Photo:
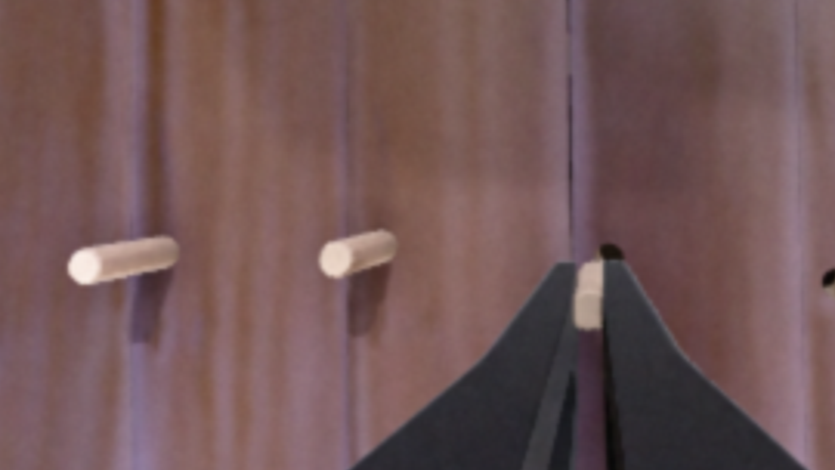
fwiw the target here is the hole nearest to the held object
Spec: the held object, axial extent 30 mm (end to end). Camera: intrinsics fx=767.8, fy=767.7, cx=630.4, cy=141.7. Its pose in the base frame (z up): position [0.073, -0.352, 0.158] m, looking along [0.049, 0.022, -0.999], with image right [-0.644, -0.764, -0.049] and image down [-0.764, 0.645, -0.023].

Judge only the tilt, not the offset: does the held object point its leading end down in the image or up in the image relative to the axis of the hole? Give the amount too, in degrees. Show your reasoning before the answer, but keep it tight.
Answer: Leading end at [593, 277]
30 mm back along its center line: [588, 310]
If it were straight, that would be at [571, 311]
The difference has a component of 0.3 px up in the image
At about 7.5 px/mm, that's 0.3 / 7.5 = 0.0 mm
Its rear end leans asin(0.0 / 30) = 0° that way
Answer: 0 deg
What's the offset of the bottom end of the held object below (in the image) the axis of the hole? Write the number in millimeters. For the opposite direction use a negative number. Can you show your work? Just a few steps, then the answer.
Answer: Leading end at [593, 277], hole at [608, 258]
Gap along the axis ≈ 2.5 mm
Pushed straight in, it lands at [595, 274]
Its miss has a component of 16.2 px down in the image
Scale that way ≈ 5.69 px/mm
Offset = 16.2 / 5.69 = 2.8 mm
Answer: +2.8
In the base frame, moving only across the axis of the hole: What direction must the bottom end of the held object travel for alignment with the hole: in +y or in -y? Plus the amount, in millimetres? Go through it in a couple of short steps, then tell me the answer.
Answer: Move right ≈ 2.4 mm, along [-0.64, -0.76, 0.00]
Move down in the image ≈ -2.8 mm, along [-0.76, 0.64, 0.00]
y: 2.4 × -0.76 + -2.8 × 0.64 = -3.6 mm
Answer: -y, 3.6 mm
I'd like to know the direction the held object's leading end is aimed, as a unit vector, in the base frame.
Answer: [0.05, 0.06, -1.00]
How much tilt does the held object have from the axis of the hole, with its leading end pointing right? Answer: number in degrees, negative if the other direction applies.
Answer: -4
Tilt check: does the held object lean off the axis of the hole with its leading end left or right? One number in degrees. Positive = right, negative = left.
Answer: -4
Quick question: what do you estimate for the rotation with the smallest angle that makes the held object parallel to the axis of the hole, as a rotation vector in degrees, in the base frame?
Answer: [-3, 3, 0]
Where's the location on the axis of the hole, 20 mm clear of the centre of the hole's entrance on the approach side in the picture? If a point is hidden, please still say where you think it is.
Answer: [598, 275]
